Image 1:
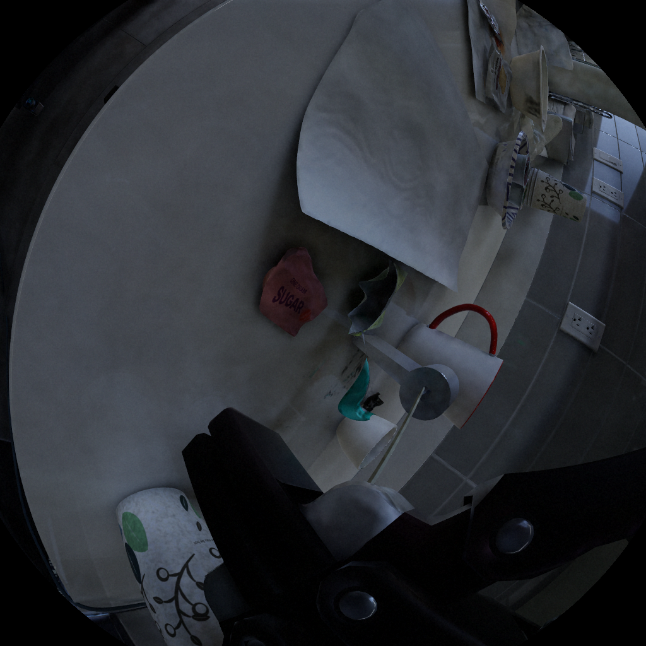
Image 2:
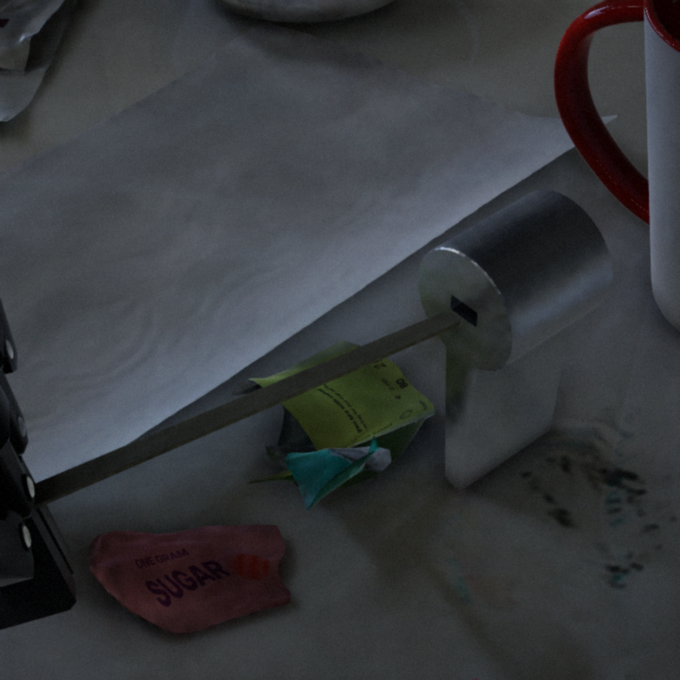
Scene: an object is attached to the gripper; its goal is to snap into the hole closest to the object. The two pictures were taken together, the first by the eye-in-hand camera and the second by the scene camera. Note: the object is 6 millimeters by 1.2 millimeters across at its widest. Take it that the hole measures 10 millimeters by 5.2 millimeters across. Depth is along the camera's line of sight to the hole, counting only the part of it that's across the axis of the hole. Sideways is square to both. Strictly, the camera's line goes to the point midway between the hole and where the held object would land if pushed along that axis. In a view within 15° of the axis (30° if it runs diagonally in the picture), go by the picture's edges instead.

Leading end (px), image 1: [422, 390]
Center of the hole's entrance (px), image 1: [424, 394]
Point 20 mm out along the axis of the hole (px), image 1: [415, 399]
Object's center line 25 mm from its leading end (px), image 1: [416, 402]
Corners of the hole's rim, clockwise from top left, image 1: [425, 385], [431, 390], [422, 402], [417, 397]
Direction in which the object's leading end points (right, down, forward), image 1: [0.48, -0.03, 0.87]
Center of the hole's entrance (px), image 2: [463, 310]
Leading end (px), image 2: [454, 317]
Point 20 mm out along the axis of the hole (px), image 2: [408, 344]
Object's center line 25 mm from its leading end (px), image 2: [388, 345]
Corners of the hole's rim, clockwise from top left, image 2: [451, 294], [477, 313], [476, 327], [450, 308]
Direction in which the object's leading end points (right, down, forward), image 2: [0.72, -0.30, 0.62]
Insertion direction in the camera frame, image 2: [0.75, -0.45, 0.48]
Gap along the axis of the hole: 1.6 mm
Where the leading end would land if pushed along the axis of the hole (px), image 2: [458, 314]
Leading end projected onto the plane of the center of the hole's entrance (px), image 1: [422, 389]
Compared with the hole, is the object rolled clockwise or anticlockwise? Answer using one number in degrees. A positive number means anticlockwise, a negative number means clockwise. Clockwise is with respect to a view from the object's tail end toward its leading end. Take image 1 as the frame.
-1
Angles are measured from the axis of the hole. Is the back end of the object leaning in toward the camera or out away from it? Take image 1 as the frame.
toward
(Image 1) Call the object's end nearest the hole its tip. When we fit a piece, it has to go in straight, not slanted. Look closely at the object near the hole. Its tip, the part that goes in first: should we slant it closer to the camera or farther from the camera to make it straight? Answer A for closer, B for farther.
A
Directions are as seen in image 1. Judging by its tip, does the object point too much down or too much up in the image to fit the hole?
up
